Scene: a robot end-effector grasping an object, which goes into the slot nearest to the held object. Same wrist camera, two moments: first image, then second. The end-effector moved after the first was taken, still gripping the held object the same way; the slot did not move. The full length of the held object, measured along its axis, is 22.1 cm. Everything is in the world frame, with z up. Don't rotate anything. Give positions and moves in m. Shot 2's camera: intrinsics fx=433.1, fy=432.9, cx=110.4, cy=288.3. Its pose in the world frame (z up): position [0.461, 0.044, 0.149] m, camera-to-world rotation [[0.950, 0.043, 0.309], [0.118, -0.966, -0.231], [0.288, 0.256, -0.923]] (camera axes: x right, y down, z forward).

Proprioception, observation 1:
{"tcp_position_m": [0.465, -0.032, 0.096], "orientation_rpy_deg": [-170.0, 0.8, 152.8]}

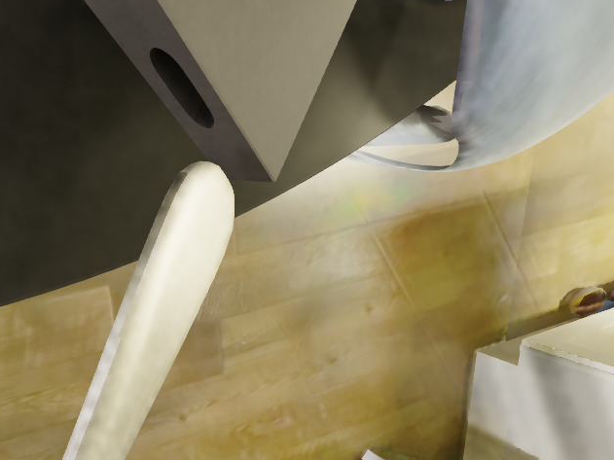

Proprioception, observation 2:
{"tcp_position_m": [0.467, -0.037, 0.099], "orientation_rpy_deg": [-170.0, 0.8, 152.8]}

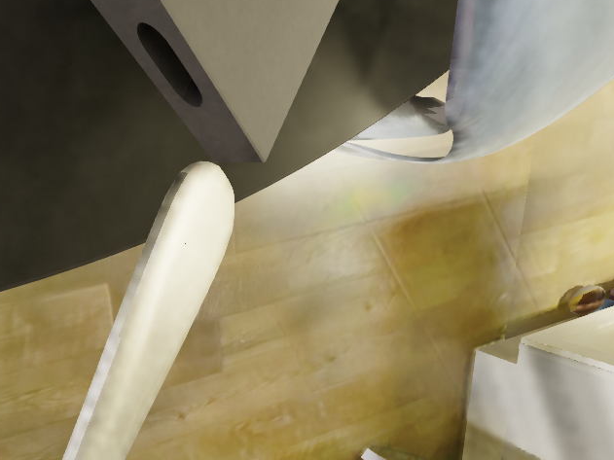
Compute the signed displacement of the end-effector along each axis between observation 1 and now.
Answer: [0.002, -0.005, 0.003]

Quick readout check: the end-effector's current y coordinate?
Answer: -0.037

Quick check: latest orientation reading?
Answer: [-170.0, 0.8, 152.8]
